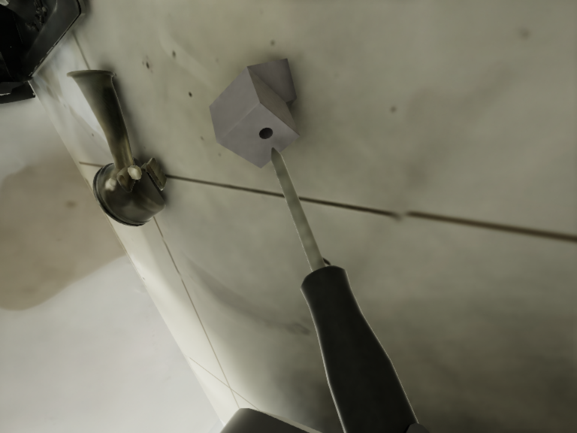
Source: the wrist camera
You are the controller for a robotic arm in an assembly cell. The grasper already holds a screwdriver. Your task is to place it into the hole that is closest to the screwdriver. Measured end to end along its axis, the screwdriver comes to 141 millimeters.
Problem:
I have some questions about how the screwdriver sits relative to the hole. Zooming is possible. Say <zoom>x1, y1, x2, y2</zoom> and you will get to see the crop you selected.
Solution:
<zoom>200, 80, 310, 190</zoom>
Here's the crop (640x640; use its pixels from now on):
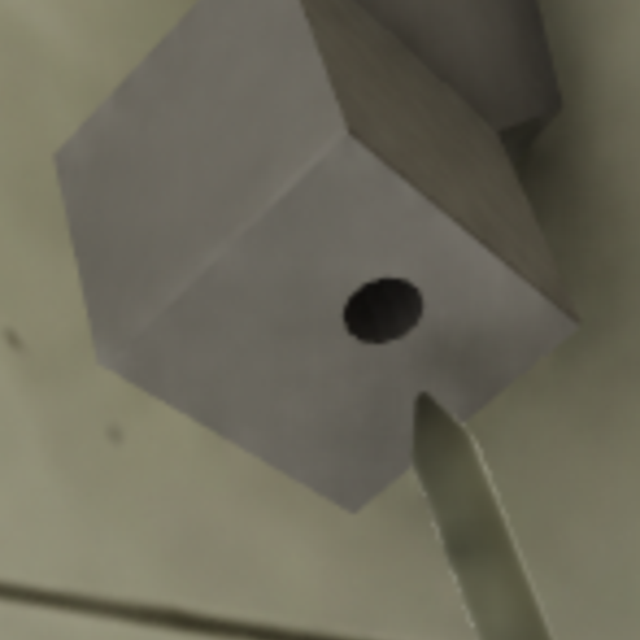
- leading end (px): [423, 397]
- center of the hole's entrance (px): [383, 311]
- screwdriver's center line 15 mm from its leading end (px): [478, 542]
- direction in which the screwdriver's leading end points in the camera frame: [-0.29, -0.81, 0.52]
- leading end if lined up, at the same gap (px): [404, 370]
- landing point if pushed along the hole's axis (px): [401, 338]

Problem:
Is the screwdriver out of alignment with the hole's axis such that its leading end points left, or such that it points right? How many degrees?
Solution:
1 degree left

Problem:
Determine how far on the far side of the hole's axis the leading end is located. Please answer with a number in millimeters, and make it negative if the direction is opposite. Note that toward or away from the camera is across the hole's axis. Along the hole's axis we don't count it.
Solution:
3.2

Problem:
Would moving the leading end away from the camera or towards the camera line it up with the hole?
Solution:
towards

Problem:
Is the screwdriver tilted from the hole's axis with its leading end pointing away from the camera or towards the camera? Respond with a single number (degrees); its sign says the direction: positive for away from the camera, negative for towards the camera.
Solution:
0
